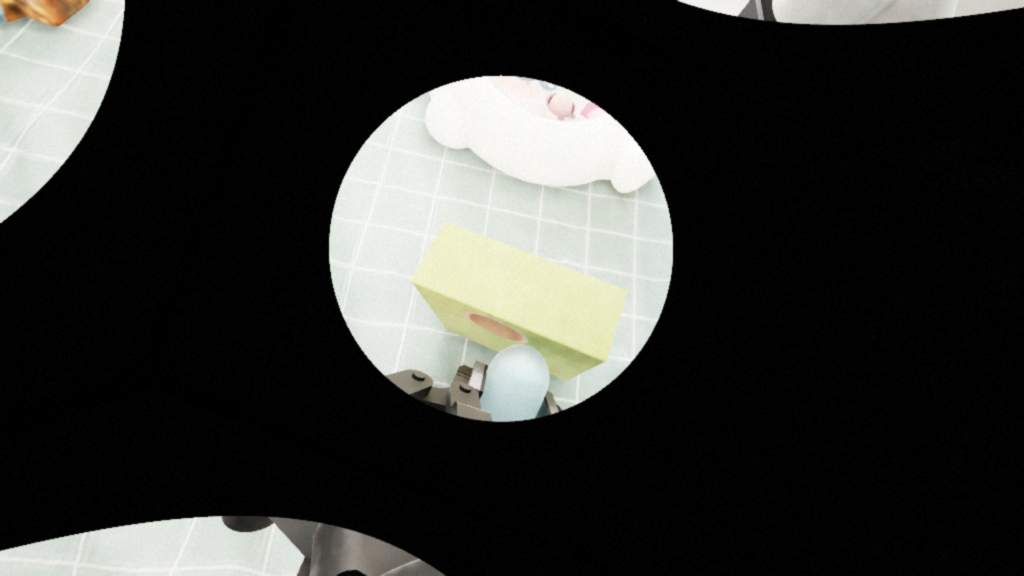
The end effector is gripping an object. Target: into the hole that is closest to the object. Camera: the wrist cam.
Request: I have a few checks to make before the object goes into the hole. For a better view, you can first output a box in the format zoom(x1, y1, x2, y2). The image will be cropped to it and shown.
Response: zoom(460, 230, 680, 450)
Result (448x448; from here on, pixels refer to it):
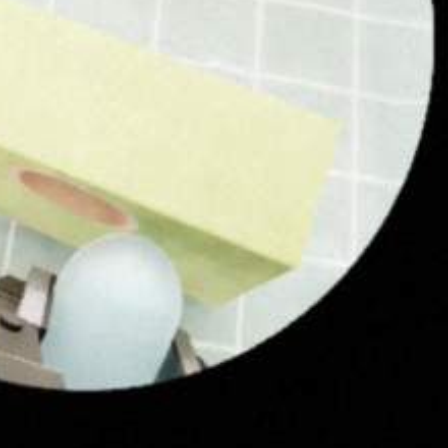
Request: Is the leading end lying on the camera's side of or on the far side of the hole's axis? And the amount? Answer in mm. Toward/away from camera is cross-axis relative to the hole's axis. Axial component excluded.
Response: Can't tell exactly from this view: somewhere between 20.0 mm to the camera's side and 10.0 mm to the camera's side. A closer look or another angle would help.
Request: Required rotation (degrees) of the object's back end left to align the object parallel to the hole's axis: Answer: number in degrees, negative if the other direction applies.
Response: -1.0
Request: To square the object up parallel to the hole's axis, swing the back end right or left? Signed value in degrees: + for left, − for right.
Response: -1.0
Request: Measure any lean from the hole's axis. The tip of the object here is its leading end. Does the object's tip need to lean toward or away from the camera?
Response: It needs to lean away from the camera.
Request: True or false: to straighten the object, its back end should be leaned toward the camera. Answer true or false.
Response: true
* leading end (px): (145, 238)
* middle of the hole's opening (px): (73, 199)
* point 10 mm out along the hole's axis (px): (57, 234)
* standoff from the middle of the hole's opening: 4.1 mm
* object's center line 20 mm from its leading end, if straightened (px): (114, 318)
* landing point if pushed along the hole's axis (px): (151, 223)
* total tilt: 23.0°
